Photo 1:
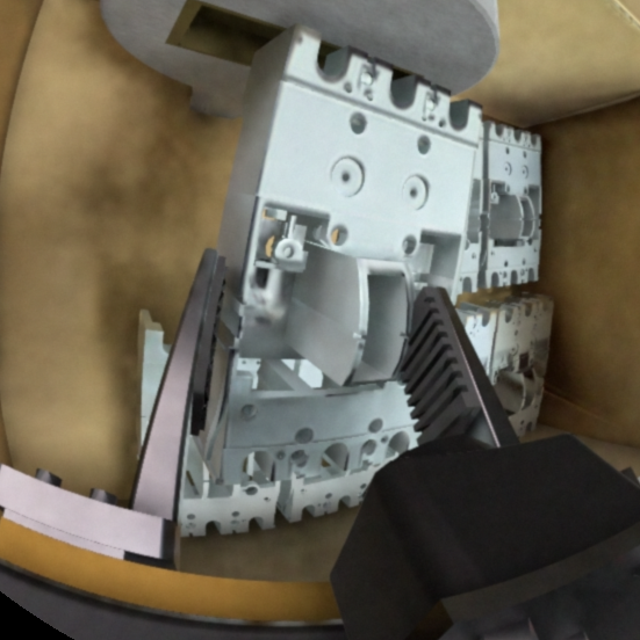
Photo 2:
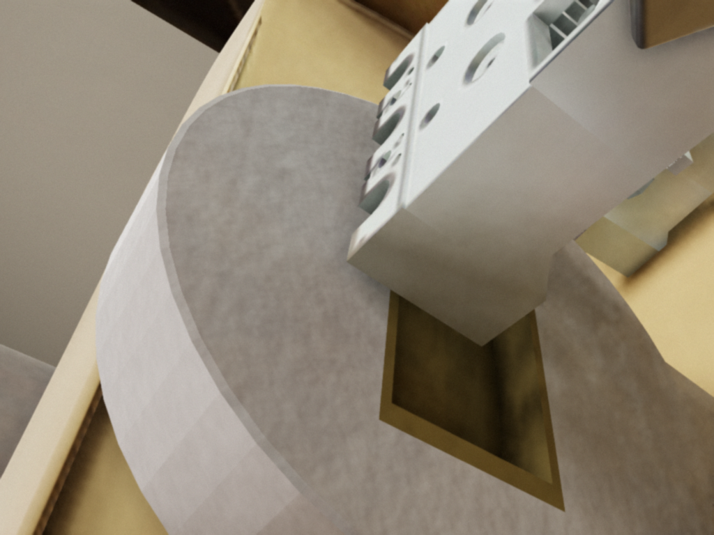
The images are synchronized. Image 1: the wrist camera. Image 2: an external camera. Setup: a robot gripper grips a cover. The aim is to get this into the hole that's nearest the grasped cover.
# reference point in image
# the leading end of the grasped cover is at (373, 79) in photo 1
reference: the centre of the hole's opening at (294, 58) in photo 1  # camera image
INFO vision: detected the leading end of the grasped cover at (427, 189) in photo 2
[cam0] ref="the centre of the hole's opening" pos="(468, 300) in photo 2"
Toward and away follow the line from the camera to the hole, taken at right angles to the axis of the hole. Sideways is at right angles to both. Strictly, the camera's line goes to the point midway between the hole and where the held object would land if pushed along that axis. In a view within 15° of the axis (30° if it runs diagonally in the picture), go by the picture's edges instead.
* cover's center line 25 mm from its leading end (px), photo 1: (360, 151)
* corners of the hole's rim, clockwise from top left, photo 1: (201, 4), (412, 74), (357, 95), (178, 44)
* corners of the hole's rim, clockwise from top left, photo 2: (408, 168), (517, 235), (552, 484), (391, 402)
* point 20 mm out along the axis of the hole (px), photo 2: (531, 237)
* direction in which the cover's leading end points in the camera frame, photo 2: [-0.58, 0.55, 0.59]
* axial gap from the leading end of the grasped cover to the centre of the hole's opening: 5.3 mm
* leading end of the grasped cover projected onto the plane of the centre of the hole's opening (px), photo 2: (413, 206)
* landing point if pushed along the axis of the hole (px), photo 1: (374, 64)
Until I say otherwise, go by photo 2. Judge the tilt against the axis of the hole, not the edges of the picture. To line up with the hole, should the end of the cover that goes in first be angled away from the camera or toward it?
toward
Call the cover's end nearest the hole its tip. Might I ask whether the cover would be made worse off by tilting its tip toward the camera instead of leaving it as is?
No
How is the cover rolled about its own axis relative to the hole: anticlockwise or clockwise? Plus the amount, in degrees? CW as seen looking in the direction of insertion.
1° anticlockwise
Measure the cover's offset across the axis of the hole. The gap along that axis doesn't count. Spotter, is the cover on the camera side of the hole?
No
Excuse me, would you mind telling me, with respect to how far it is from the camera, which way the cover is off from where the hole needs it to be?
Too far from the camera
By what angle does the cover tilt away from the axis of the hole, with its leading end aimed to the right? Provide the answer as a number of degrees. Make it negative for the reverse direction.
-5
